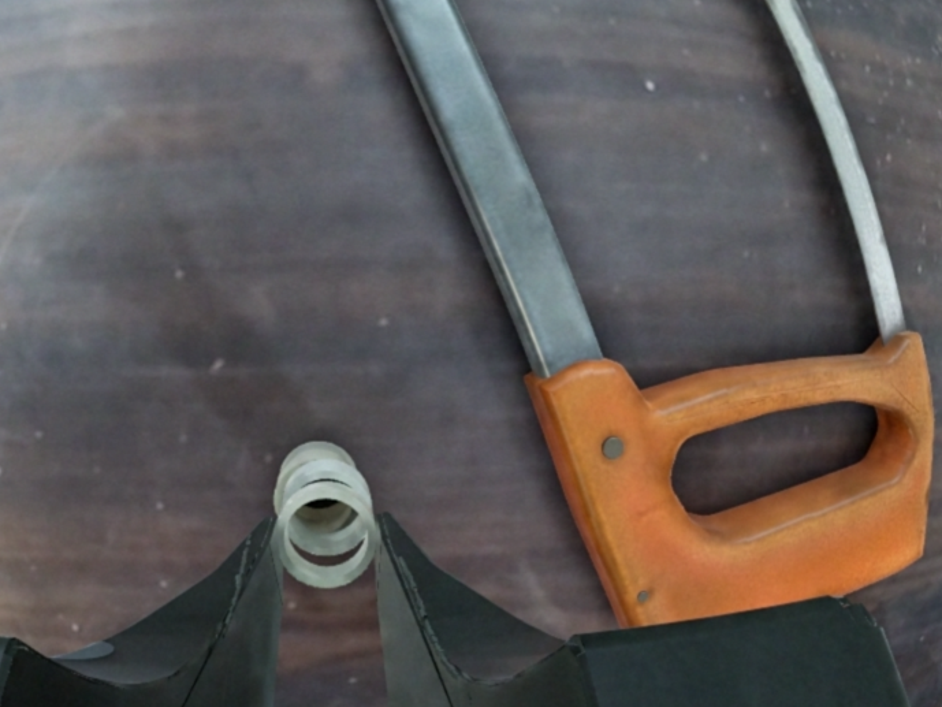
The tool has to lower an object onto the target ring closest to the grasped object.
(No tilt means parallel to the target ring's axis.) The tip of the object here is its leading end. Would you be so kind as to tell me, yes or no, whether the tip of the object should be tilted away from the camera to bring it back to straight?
No
